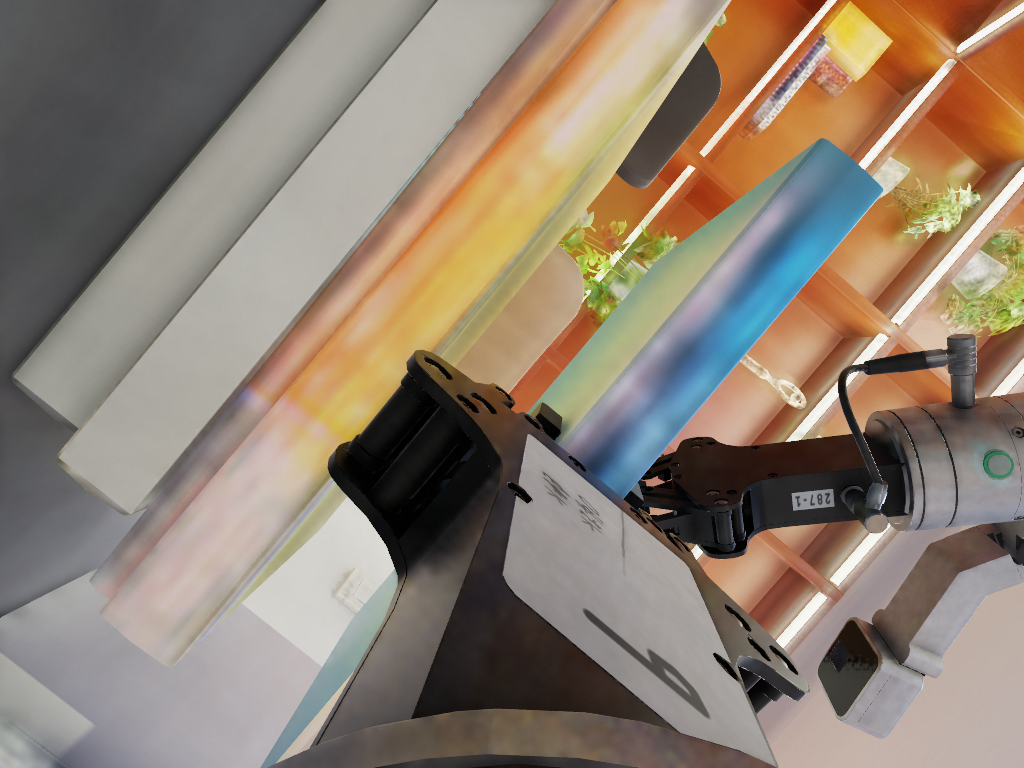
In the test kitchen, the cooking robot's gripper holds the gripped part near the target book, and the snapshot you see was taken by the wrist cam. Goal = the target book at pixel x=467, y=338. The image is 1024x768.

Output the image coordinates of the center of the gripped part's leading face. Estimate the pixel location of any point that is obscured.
x=505, y=461
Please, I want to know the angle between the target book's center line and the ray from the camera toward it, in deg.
87
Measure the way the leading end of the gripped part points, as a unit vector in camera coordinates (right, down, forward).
[-0.76, -0.65, -0.02]
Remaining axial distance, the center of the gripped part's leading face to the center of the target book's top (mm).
38.4 mm
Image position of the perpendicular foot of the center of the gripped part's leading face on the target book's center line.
x=552, y=408
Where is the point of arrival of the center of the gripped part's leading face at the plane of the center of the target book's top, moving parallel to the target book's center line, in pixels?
x=422, y=394
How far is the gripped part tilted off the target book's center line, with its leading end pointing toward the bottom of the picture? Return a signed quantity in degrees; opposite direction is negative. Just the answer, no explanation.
-1
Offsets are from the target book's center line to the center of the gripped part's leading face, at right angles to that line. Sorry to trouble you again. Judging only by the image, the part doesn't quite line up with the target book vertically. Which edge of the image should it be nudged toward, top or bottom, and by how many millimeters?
Top, 25.3 mm
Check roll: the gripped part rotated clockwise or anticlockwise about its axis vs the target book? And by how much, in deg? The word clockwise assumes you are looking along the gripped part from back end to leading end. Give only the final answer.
3 degrees anticlockwise
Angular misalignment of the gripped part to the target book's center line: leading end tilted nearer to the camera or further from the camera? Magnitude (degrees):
1 degree further
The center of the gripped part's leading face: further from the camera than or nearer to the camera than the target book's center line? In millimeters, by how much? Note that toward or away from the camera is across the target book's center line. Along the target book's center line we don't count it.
Can't tell exactly from this view: probably between 2.0 mm further and 21.0 mm further. A closer look or another angle would help.
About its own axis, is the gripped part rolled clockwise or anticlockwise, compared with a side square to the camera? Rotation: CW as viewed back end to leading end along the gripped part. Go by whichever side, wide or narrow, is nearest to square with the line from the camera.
anticlockwise
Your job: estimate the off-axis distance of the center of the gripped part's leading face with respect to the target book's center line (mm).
27.0
